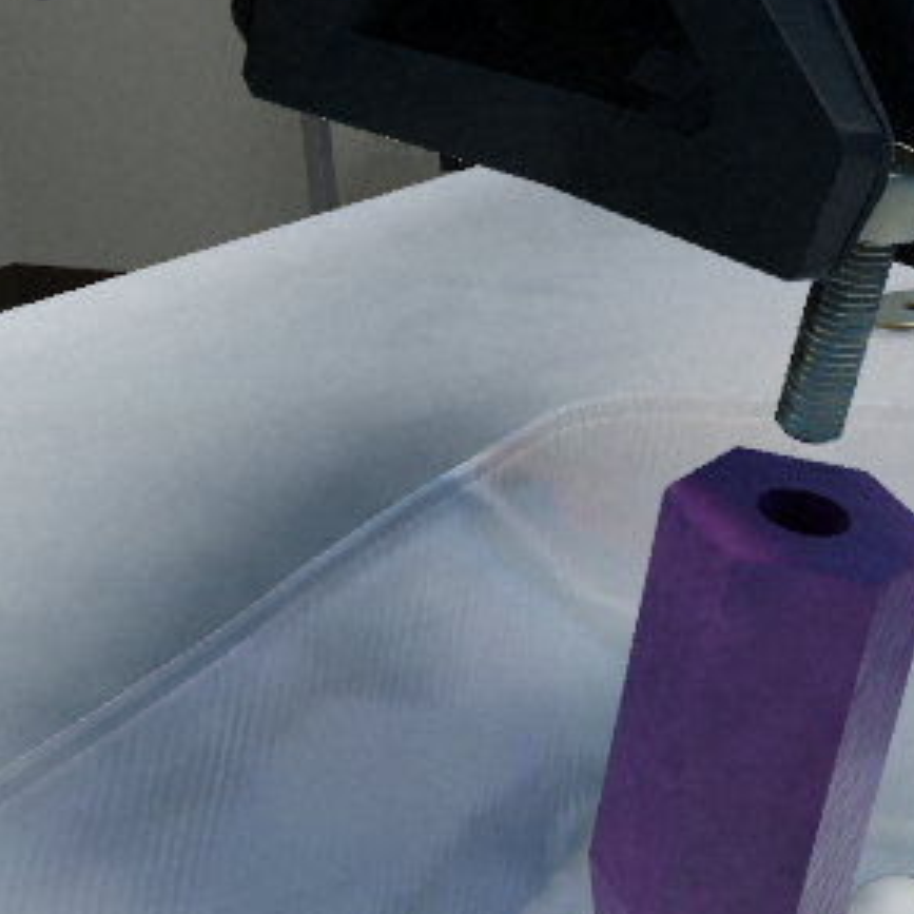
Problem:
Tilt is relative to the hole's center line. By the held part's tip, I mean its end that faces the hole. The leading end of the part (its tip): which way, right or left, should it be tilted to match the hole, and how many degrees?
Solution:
Right, 2.3°
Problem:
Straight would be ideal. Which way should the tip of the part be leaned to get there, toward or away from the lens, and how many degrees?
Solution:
Toward the lens, 4.4°
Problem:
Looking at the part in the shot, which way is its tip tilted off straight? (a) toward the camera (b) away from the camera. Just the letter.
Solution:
b
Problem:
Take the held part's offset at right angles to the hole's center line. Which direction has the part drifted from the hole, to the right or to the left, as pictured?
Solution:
It has drifted to the left.
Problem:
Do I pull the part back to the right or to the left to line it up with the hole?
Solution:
right
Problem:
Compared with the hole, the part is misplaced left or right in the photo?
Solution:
Left
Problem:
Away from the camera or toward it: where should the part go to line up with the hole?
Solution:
Toward it
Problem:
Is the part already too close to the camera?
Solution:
No
